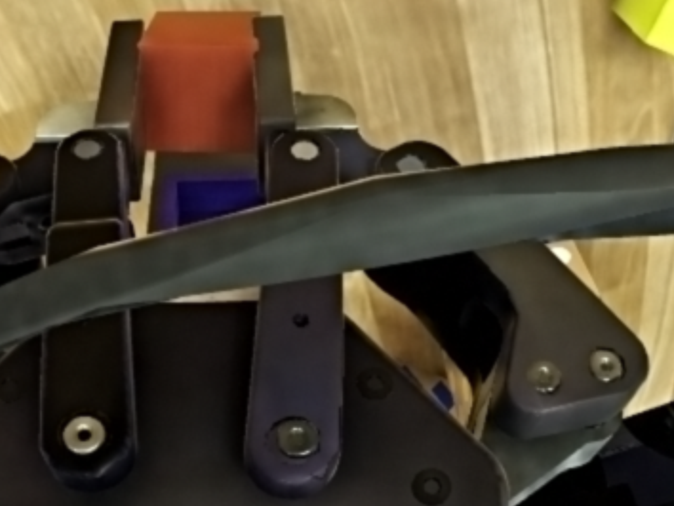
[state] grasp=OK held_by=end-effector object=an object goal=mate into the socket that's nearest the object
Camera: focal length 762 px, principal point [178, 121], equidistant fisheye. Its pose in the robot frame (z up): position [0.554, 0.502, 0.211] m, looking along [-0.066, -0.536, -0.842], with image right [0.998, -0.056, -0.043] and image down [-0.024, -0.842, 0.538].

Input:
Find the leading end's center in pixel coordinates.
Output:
[206, 128]
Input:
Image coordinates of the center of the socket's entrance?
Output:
[233, 215]
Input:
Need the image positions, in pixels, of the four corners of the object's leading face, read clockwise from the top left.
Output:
[161, 106], [262, 107], [258, 154], [143, 152]
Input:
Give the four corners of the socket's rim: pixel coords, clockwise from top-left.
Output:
[176, 181], [287, 178], [297, 253], [171, 256]
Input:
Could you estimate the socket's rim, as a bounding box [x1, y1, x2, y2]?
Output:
[171, 178, 297, 256]
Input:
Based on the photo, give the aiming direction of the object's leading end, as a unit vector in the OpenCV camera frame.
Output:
[0.04, 0.91, 0.41]
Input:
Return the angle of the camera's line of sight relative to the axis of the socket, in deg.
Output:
50
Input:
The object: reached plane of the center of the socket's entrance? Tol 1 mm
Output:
No
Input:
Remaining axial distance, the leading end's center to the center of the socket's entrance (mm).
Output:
26 mm
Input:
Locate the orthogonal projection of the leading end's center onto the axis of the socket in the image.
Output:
[231, 129]
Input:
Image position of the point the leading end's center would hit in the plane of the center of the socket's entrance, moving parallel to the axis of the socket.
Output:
[209, 214]
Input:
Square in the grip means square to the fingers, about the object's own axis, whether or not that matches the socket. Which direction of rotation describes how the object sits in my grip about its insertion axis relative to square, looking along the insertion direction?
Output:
Clockwise
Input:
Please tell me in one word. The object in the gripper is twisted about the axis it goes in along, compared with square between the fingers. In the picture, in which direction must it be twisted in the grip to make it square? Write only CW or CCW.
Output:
CCW
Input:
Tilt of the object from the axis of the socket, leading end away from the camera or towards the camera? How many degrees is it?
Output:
8° towards
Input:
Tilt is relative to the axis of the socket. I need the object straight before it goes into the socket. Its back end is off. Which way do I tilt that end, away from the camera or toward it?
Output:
Toward the camera.
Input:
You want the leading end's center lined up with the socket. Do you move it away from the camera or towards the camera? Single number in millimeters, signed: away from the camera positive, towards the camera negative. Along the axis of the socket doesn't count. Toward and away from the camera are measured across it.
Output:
-1
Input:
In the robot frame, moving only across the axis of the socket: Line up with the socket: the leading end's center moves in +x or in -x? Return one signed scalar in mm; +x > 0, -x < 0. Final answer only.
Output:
6
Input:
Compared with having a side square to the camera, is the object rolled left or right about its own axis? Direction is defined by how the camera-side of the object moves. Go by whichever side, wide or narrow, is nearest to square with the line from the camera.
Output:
Left
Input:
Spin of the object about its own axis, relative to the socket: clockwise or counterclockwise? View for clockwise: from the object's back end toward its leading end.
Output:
Clockwise
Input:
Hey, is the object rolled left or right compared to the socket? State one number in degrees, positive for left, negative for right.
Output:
5
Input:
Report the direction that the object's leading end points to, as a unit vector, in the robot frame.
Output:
[-0.01, -0.99, 0.14]
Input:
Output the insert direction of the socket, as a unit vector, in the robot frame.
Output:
[0.00, -1.00, 0.00]
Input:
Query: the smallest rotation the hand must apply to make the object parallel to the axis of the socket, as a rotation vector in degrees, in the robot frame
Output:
[8, 0, 0]
